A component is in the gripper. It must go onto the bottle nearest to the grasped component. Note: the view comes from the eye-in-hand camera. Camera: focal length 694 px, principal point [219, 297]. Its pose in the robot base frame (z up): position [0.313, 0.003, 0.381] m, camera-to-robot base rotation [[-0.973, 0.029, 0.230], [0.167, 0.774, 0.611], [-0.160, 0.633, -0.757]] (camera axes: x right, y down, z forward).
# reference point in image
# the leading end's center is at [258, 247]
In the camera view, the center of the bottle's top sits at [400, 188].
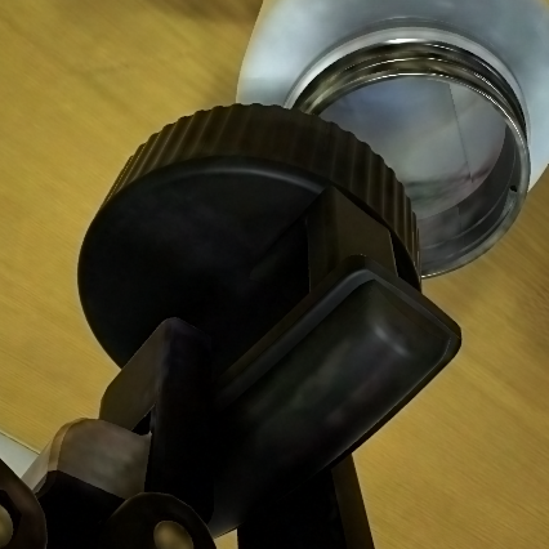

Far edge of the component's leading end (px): [260, 356]
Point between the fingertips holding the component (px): [223, 400]
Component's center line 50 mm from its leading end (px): [217, 424]
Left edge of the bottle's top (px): [279, 183]
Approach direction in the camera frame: [0.16, -0.63, 0.76]
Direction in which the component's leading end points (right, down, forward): [0.18, -0.64, 0.74]
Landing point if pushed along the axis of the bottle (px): [271, 184]
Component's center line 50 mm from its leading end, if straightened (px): [223, 422]

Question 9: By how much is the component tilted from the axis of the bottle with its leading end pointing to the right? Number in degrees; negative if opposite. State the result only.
1

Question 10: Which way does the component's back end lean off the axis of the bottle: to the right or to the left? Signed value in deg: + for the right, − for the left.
-1

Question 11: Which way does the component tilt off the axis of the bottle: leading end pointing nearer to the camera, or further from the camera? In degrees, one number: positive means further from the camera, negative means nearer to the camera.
-1

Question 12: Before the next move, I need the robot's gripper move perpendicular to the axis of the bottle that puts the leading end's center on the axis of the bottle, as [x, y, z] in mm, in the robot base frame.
[-31.2, 3.4, 0.0]

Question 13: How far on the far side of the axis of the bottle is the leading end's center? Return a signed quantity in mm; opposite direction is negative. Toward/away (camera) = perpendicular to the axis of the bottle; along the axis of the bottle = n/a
0.4

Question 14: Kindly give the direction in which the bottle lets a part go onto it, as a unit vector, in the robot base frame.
[0.00, 0.00, -1.00]
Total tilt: 1 deg
